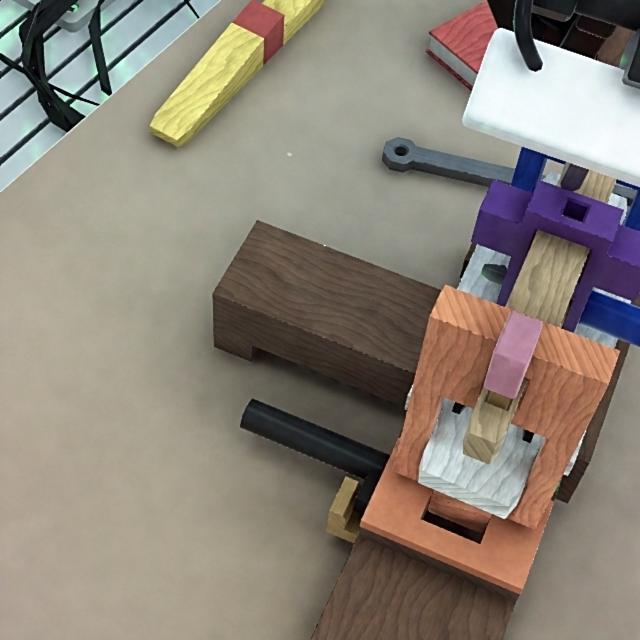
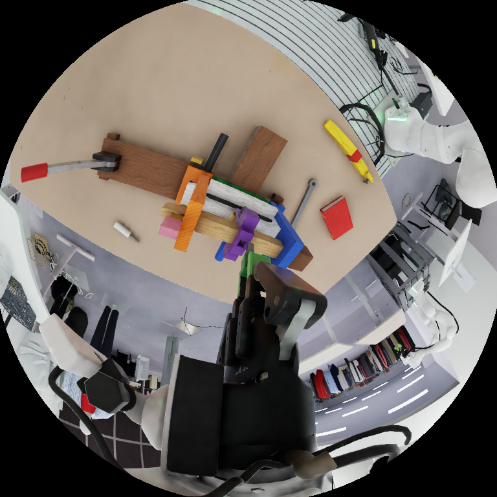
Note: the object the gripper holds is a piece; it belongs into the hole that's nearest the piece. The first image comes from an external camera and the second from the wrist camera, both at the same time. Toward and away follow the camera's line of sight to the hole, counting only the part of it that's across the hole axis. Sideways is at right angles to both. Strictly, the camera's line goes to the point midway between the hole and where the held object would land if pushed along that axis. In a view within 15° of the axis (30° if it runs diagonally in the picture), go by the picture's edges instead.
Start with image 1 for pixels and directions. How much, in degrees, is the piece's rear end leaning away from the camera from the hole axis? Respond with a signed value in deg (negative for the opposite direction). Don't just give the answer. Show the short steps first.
If it were straight, the piece would be seen about 43° from end-on
It's seen about 35° from end-on
Its rear end leans 43 - 35 = 8° closer to the camera, so its leading end points farther from the camera
=> -8

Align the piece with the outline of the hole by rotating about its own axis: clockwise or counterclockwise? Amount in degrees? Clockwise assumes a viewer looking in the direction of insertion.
Clockwise, 11 degrees

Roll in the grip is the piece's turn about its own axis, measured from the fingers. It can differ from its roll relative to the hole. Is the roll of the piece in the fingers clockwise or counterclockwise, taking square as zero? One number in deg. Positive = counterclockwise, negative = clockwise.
5

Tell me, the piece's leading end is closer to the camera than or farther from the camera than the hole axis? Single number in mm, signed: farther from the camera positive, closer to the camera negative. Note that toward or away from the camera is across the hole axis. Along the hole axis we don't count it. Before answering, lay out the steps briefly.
Image 1: leading end at [568, 185], hole at [575, 209]
Image 2: leading end at [249, 243], hole at [241, 243]
Let g be the gap along the axis, d the offset away from image 1's camera, and s the offset to the right in image 1
s ≈ -6.0 mm
In image 1 it looks 8.2 mm out along the axis: 0.67 g + 0.74 d + 0.01 s = 8.2
In image 2 it looks 9.9 mm across the axis (right is positive): 0.82 d - 0.57 s = 9.9
Solving: g = 3.6 mm, d = 7.9 mm
=> 7.9

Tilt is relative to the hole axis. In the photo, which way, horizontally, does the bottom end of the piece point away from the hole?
Left

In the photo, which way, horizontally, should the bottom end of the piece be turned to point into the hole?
Right

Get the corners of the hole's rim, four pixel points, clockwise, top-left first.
[567, 197], [589, 205], [583, 221], [560, 213]

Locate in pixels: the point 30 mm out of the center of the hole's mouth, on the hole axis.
[594, 159]

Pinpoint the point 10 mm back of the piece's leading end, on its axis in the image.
[574, 171]

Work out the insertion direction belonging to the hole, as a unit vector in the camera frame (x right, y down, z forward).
[-0.06, 0.56, 0.82]

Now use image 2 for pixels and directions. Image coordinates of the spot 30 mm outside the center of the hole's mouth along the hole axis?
[245, 259]

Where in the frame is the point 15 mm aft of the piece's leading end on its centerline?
[249, 251]

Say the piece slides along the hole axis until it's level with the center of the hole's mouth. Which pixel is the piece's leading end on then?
[249, 242]

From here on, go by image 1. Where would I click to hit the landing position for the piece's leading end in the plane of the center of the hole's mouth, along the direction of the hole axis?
[565, 191]
